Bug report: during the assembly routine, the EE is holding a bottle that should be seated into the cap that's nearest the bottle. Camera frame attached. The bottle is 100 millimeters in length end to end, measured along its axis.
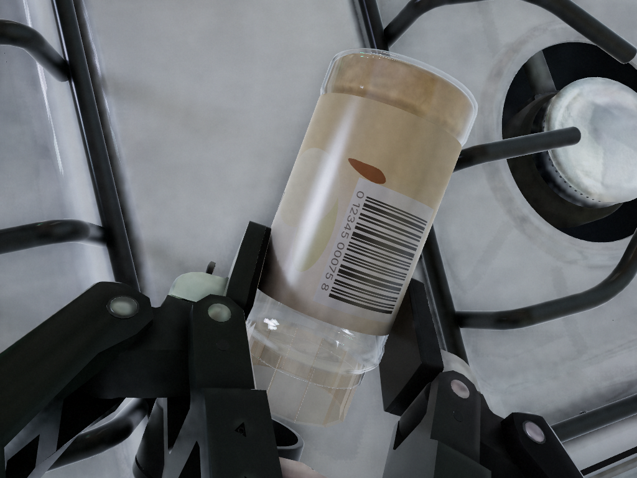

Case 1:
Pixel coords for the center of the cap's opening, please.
(232, 418)
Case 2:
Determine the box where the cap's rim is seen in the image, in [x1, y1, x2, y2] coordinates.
[162, 394, 298, 446]
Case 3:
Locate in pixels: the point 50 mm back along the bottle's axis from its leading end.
(345, 239)
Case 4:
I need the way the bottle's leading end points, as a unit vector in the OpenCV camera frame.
[-0.35, 0.93, 0.05]
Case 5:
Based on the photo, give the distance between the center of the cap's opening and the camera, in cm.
14.9 cm
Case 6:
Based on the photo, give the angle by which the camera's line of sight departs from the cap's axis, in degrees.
78°
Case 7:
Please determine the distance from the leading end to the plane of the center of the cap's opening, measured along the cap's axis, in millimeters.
10.6 mm
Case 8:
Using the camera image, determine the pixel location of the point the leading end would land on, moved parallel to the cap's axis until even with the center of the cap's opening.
(276, 427)
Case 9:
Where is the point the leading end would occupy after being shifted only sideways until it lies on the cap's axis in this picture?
(244, 382)
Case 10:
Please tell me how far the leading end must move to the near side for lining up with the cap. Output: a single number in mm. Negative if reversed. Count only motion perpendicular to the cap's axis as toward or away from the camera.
7.1
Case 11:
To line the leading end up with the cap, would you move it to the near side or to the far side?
Near side
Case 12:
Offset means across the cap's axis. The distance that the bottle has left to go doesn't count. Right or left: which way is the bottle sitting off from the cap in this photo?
right
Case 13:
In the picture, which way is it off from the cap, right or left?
right
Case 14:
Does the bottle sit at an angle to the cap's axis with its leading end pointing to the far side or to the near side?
Far side
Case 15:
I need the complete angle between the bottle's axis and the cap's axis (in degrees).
14°
